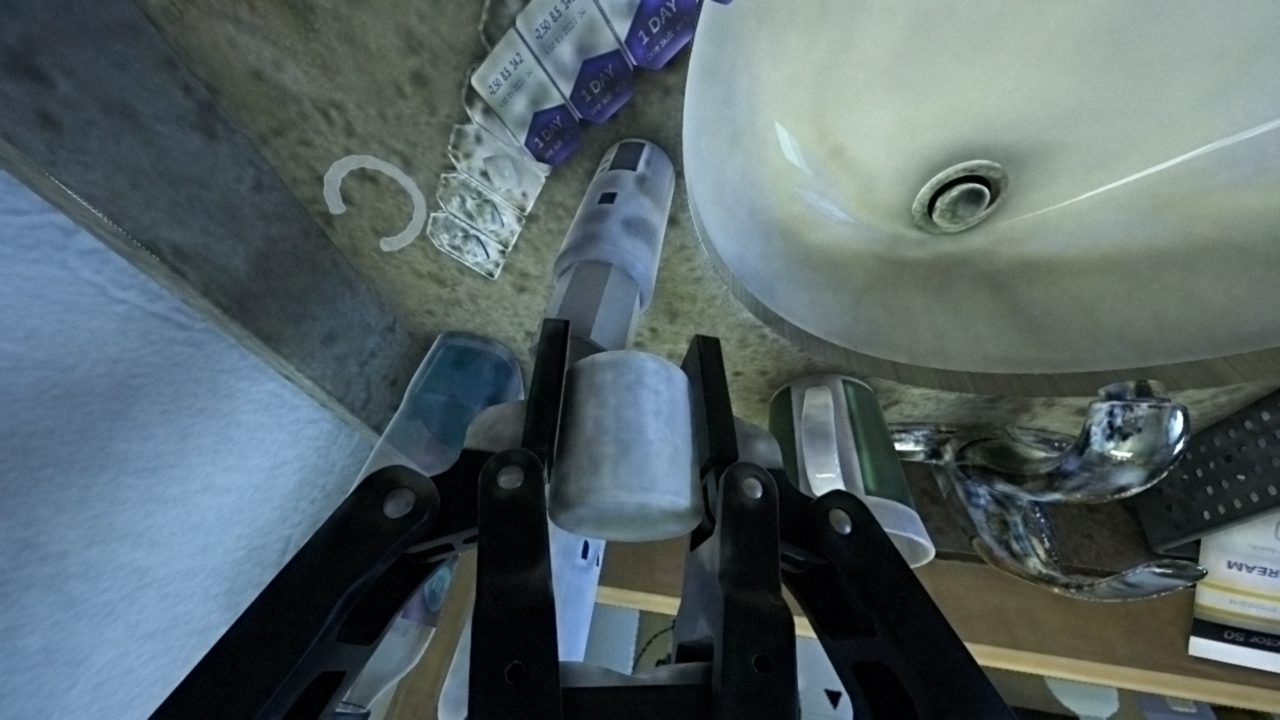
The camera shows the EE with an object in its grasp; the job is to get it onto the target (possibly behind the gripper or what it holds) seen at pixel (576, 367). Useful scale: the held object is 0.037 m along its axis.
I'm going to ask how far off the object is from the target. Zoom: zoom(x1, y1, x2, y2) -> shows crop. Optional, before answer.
zoom(500, 290, 850, 640)
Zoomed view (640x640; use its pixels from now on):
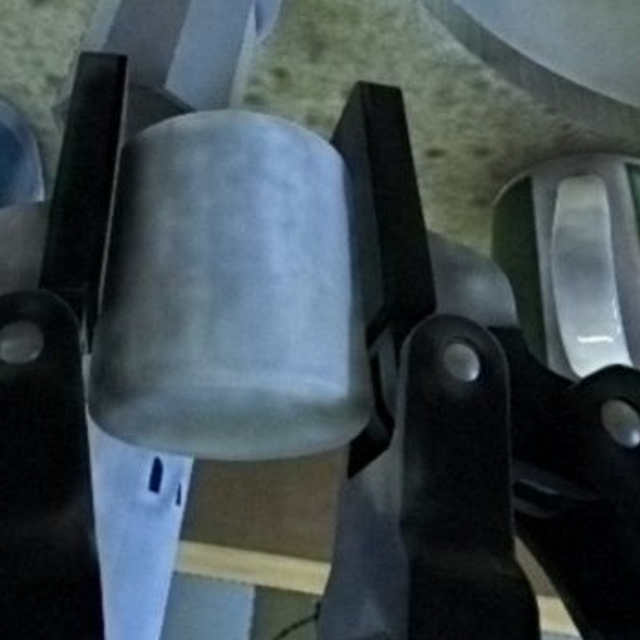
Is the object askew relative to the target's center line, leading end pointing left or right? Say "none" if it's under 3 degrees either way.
Left
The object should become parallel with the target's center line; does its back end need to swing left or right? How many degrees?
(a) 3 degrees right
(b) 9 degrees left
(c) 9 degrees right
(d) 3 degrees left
b
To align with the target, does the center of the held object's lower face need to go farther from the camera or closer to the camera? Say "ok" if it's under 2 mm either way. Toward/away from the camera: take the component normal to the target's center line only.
Farther
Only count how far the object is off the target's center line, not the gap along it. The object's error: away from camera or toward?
Toward the camera.
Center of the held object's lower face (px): [231, 175]
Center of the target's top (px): [140, 141]
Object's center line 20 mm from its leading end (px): [228, 300]
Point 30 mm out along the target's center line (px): [85, 310]
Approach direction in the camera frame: [0.15, -0.77, 0.62]
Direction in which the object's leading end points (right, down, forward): [0.00, -0.79, 0.61]
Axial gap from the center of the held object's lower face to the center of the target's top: 7.7 mm
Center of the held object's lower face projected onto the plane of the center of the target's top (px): [240, 135]
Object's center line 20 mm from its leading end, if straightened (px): [205, 297]
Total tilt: 9 degrees
